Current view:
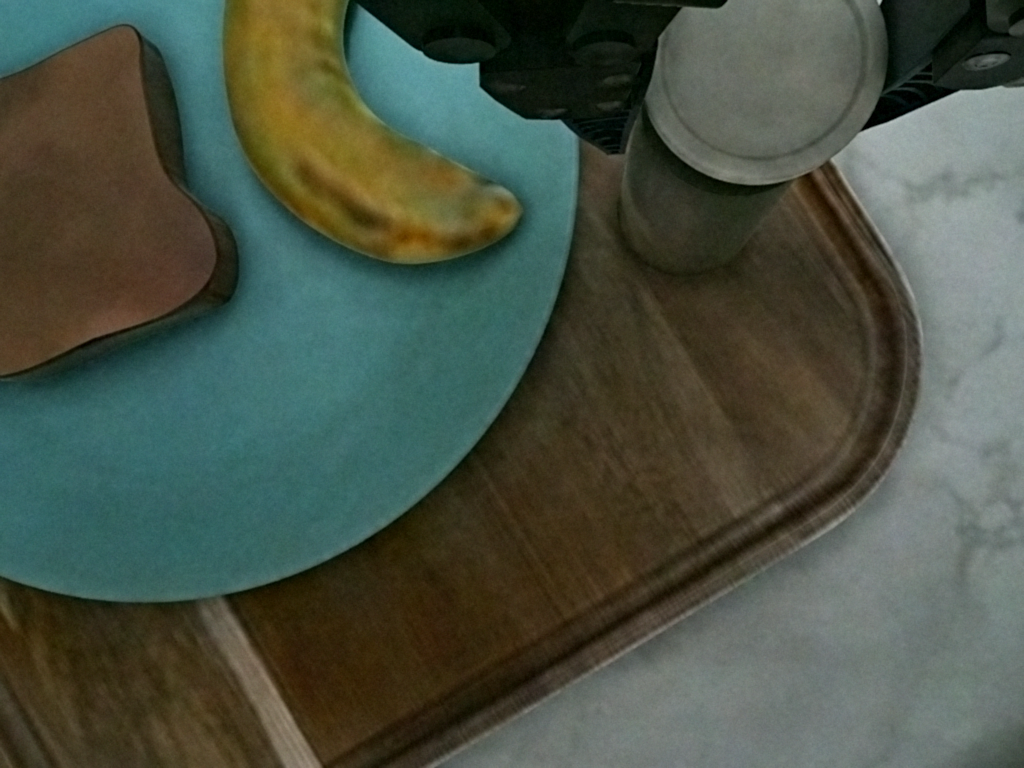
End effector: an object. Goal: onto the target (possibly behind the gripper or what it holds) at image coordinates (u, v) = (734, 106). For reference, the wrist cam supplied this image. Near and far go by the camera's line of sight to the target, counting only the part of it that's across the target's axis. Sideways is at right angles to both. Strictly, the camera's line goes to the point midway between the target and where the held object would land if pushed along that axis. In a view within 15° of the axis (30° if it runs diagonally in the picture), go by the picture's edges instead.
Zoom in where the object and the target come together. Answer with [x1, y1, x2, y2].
[560, 0, 990, 430]
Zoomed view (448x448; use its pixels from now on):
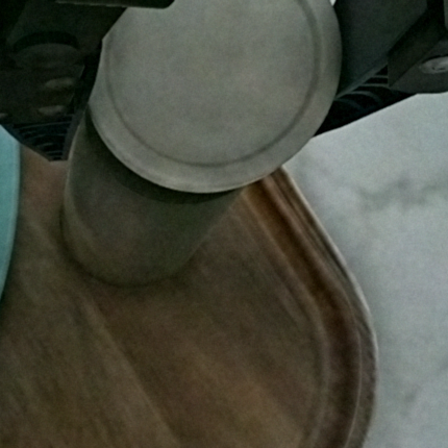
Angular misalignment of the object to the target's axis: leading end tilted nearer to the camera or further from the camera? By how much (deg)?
further, 3°
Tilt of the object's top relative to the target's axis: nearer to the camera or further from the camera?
nearer
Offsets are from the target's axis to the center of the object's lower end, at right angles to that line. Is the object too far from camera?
No
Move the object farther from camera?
Yes
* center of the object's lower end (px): (205, 69)
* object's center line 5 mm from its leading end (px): (212, 59)
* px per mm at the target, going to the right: 5.0
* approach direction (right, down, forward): [0.07, 0.04, 1.00]
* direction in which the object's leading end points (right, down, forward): [0.07, -0.02, 1.00]
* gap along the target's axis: 26.0 mm
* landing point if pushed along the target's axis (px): (177, 123)
